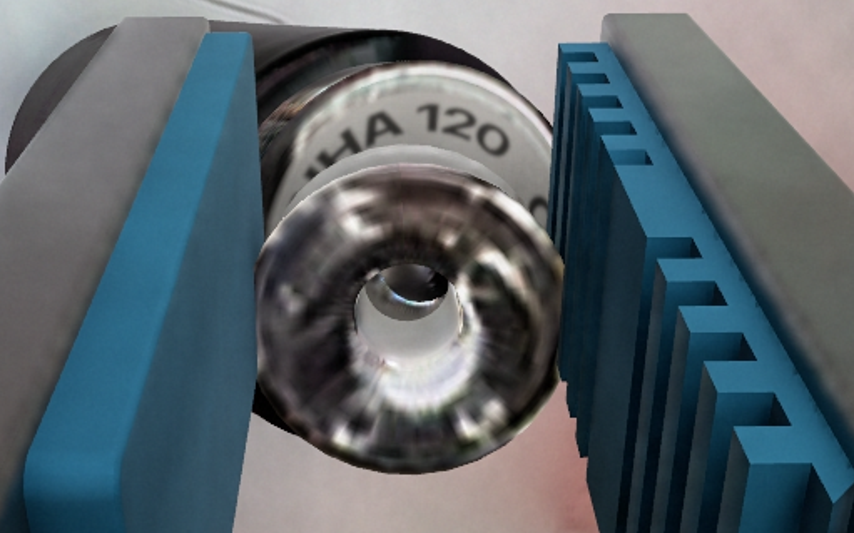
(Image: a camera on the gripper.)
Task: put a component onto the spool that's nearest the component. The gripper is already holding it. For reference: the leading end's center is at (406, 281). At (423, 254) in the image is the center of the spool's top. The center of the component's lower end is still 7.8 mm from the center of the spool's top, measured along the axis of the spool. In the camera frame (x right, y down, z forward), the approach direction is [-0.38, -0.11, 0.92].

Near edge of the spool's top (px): (246, 192)
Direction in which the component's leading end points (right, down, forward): [0.00, -0.27, 0.96]
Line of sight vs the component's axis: 18.0°
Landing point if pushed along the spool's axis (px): (368, 266)
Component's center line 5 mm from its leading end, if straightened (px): (434, 291)

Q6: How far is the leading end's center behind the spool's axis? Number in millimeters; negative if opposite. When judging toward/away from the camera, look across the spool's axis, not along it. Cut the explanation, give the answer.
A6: -4.3

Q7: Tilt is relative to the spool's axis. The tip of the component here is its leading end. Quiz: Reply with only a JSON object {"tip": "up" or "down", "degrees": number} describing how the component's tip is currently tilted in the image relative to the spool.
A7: {"tip": "up", "degrees": 15.8}

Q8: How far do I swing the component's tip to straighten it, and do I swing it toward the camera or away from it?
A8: 18.1°, toward the camera

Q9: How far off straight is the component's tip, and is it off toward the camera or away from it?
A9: 18.1°, away from the camera
